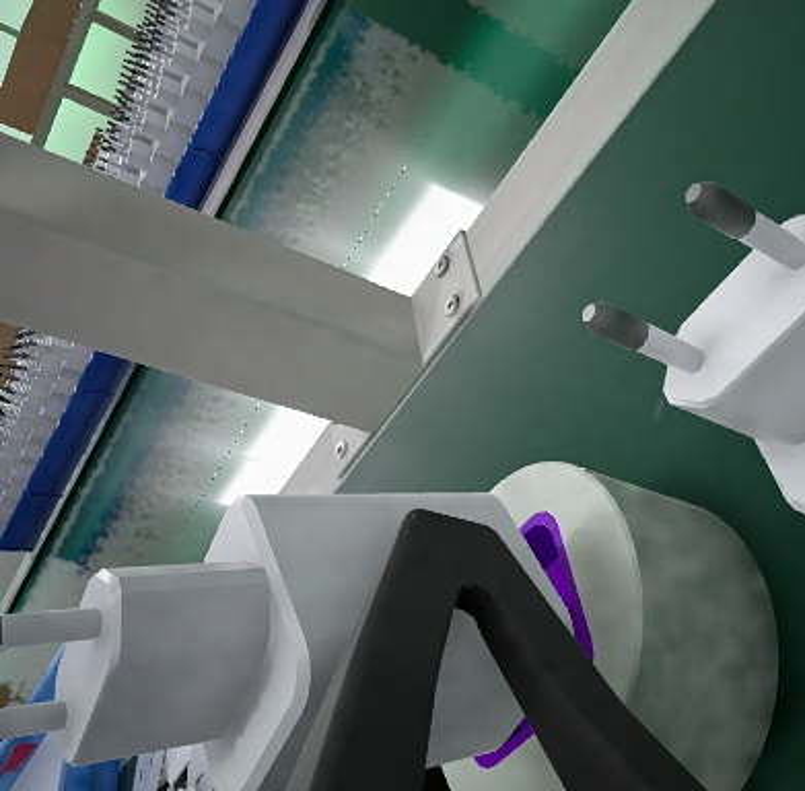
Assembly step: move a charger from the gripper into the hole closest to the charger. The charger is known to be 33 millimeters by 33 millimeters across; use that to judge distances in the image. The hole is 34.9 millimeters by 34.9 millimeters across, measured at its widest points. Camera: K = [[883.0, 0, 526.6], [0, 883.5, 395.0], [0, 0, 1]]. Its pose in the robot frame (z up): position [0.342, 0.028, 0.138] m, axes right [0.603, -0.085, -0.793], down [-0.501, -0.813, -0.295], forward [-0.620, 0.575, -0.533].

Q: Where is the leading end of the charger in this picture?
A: [490, 619]
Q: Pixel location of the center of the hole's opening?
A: [513, 636]
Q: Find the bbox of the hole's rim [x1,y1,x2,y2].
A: [452, 511, 591, 766]
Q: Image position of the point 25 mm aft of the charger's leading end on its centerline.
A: [356, 636]
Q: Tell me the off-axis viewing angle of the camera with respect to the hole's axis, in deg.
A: 55
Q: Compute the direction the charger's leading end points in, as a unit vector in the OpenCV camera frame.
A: [0.76, 0.07, 0.65]
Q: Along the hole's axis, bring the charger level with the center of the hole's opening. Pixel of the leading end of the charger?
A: [575, 636]
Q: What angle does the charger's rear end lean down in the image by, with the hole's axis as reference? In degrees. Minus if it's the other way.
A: 14
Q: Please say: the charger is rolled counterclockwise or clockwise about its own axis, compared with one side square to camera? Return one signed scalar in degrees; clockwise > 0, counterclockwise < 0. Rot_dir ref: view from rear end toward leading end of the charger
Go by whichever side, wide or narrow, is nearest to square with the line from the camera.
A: -34
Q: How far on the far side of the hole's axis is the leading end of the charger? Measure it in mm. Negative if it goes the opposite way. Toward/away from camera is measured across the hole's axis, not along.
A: -18.6
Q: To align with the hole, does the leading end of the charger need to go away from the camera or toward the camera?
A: Away
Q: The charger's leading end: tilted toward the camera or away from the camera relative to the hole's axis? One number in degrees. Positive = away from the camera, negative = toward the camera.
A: 5
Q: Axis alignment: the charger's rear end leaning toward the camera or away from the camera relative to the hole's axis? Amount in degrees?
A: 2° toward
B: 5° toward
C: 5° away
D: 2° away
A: B
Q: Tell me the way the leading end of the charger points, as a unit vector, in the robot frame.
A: [0.02, 0.25, -0.97]
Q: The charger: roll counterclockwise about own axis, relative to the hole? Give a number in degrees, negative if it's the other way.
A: 7
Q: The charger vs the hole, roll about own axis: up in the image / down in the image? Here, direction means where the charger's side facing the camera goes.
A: Up
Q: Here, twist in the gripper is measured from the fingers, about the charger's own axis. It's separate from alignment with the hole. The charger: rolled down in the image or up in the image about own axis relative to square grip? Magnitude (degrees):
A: 6° up
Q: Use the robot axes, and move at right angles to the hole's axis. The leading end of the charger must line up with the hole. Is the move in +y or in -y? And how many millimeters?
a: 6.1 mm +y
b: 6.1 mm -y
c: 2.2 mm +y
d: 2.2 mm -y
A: a
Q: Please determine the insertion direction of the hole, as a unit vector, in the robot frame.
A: [0.00, 0.00, -1.00]
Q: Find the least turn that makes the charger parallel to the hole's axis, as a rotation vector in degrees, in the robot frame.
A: [-15, 1, 0]
